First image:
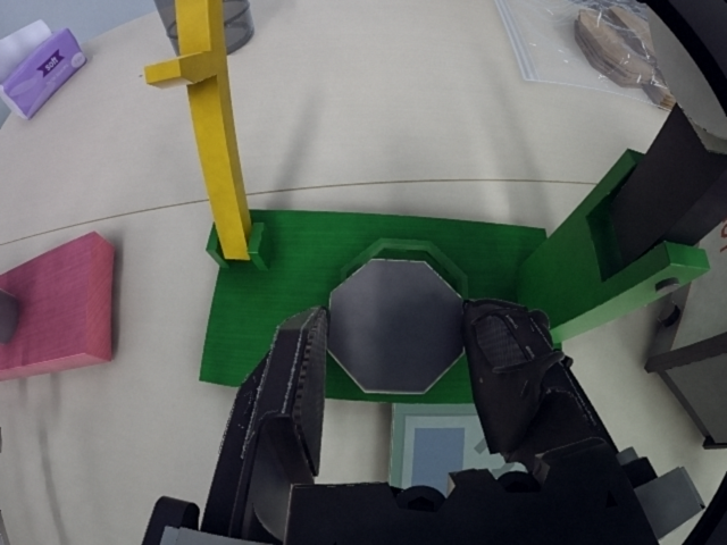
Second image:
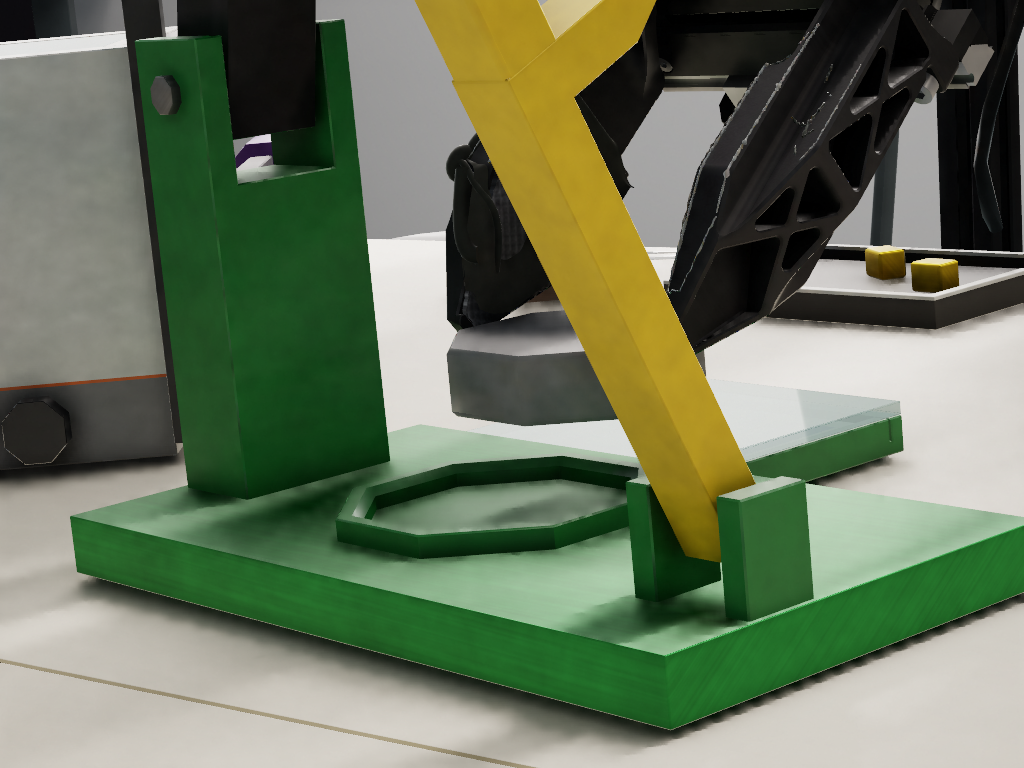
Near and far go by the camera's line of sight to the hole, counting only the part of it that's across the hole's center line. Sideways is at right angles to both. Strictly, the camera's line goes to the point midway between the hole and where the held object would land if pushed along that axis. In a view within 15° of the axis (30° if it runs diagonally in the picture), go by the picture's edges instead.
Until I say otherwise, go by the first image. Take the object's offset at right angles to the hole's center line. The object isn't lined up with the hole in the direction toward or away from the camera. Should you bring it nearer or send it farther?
Farther

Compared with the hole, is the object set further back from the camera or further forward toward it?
Further forward

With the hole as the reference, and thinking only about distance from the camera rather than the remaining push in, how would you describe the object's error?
Closer to the camera than the target
